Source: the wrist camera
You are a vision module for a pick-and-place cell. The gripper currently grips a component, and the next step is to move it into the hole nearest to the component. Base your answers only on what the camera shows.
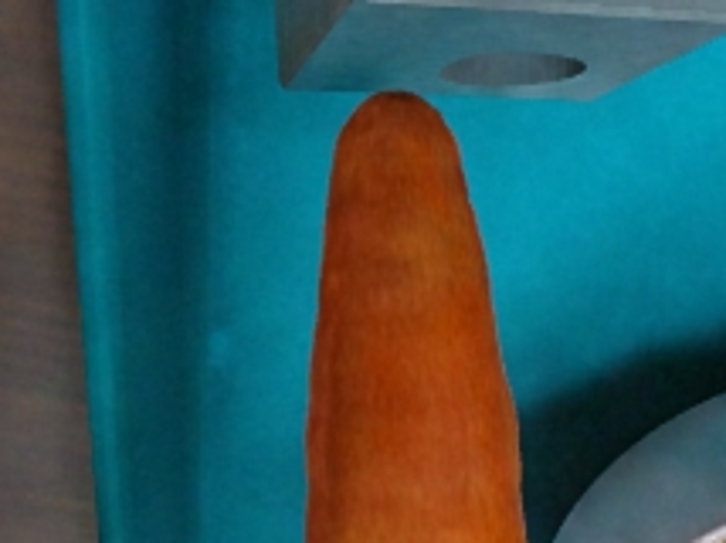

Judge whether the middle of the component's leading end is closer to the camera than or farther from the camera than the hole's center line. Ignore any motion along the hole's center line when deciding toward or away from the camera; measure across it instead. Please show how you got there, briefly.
Leading end at [394, 86], hole at [513, 70]
Gap along the axis ≈ 3.8 mm
Pushed straight in, it lands at [392, 34]
Its miss has a component of 40.5 px closer to the camera
Scale that way ≈ 2.98 px/mm
Offset = 40.5 / 2.98 = 13.6 mm
Answer: closer
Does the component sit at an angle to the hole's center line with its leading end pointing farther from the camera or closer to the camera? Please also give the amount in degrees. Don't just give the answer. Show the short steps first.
If it were straight, the component would be seen about 78° from end-on
It's seen about 78° from end-on
Its tail end leans 78 - 78 = 0°
Answer: 0 degrees
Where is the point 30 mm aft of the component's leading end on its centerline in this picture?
[406, 461]
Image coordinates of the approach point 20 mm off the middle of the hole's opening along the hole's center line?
[514, 299]
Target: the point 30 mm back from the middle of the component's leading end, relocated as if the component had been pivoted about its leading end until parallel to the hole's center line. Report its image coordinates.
[407, 461]
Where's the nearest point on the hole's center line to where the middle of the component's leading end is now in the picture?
[513, 115]
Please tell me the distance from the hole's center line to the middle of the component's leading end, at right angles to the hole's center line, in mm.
17.0 mm
